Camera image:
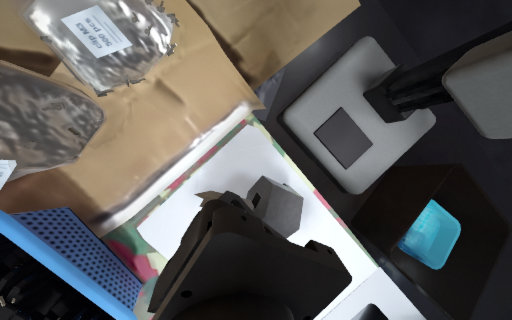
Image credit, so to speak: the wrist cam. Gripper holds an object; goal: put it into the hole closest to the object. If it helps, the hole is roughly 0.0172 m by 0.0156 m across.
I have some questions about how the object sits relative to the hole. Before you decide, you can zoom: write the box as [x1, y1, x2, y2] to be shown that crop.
[210, 150, 310, 250]
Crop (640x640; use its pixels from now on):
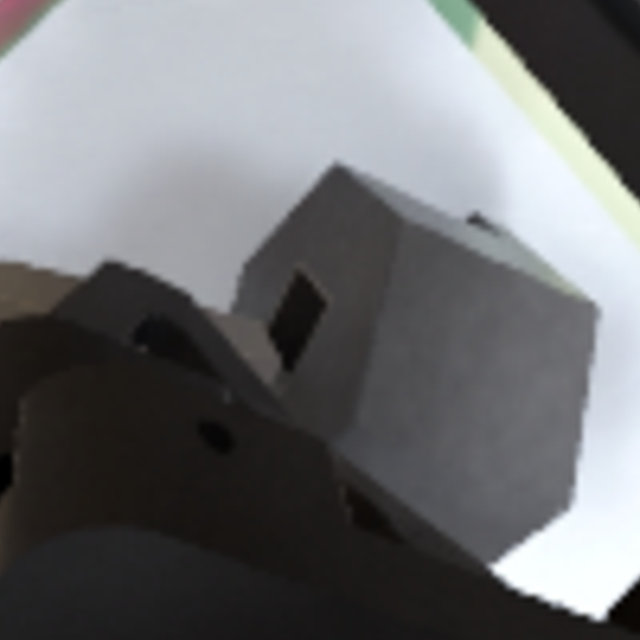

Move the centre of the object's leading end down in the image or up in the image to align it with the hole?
Up

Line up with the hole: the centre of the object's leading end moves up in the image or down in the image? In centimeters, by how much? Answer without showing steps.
Up, 0.8 cm

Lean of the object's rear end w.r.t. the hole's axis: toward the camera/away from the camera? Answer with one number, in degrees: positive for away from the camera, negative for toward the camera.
-13

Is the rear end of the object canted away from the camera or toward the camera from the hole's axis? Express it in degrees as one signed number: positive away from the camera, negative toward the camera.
-13

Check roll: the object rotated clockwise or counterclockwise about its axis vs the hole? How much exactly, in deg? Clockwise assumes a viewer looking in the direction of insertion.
Can't tell exactly from this view: probably between 41 degrees clockwise and 2 degrees clockwise. I'd look again from closer, or from another side.

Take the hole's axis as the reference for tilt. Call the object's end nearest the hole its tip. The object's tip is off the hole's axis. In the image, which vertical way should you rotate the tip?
Down

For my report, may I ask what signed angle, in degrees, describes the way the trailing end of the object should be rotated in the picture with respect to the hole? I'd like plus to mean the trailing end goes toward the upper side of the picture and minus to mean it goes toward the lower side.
+7°

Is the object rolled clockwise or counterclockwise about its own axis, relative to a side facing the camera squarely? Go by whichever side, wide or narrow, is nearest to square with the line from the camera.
Clockwise

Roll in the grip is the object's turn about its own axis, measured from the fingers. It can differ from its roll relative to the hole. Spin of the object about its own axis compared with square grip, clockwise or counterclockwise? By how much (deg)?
Can't tell exactly from this view: probably between 11 degrees clockwise and 27 degrees counterclockwise. I'd look again from closer, or from another side.

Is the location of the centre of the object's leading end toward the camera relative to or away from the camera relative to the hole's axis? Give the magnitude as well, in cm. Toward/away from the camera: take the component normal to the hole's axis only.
Hard to tell from this view: somewhere between 0.4 cm toward and 0.7 cm away. A closer look or another angle would help.
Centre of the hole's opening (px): (288, 331)
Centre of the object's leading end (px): (253, 370)
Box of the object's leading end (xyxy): [223, 320, 284, 422]
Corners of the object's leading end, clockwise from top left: (260, 320), (284, 364), (245, 422), (223, 376)
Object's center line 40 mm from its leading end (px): (26, 322)
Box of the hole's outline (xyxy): [251, 266, 328, 402]
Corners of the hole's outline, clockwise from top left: (299, 266), (328, 303), (276, 402), (251, 357)
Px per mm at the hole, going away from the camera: 2.6
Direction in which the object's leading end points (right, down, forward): [0.76, 0.32, 0.56]
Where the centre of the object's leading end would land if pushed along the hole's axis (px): (266, 375)
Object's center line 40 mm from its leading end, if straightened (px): (19, 281)
